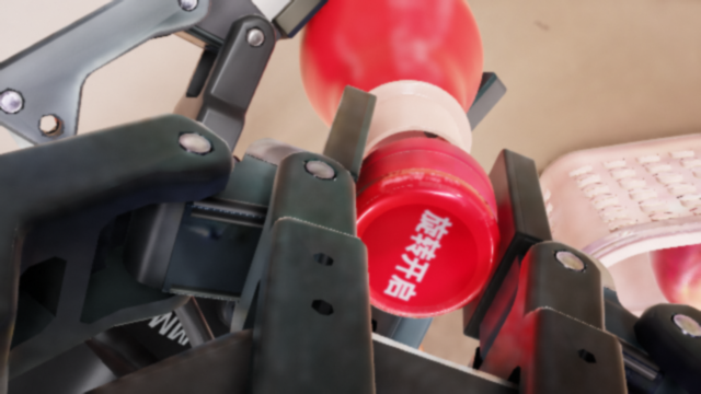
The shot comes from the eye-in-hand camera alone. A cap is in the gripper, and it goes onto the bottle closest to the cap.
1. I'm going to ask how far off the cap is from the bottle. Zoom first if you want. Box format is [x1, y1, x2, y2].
[250, 40, 510, 300]
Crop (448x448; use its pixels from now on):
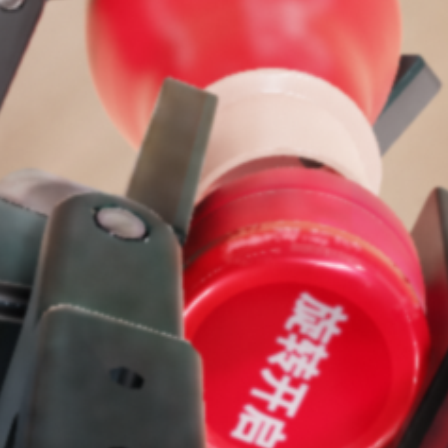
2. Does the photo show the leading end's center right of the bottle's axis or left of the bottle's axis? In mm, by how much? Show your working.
Leading end at (291, 282), bottle at (279, 243)
Gap along the axis ≈ 8.8 mm
Pushed straight on, it lands at (285, 246)
Its miss has a component of 5.8 px right
Scale that way ≈ 8.7 px/mm
Offset = 5.8 / 8.7 = 0.7 mm
Final answer: 0.7 mm right
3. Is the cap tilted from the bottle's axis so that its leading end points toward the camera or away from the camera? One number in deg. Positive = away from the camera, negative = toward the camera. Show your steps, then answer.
Leading end at (291, 282)
10 mm back along its center line: (289, 327)
If it were straight, that would be at (298, 328)
The difference has a component of 2.5 px toward the camera
At about 8.38 px/mm, that's 2.5 / 8.38 = 0.3 mm
Its rear end leans asin(0.3 / 10) = 2° that way, so its leading end points away from the camera
Final answer: 2
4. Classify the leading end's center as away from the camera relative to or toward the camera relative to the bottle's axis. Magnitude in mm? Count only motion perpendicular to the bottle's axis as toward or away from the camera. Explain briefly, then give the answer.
Leading end at (291, 282), bottle at (279, 243)
Gap along the axis ≈ 8.8 mm
Pushed straight on, it lands at (285, 246)
Its miss has a component of 4.4 px away from the camera
Scale that way ≈ 7.75 px/mm
Offset = 4.4 / 7.75 = 0.6 mm
Final answer: 0.6 mm away
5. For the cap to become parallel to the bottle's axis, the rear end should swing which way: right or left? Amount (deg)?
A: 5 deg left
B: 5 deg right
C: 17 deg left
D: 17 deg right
B
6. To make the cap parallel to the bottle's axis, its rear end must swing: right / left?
Right
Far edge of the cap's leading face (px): (307, 391)
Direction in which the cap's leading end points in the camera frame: [0.09, -0.45, 0.89]
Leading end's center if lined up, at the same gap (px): (284, 279)
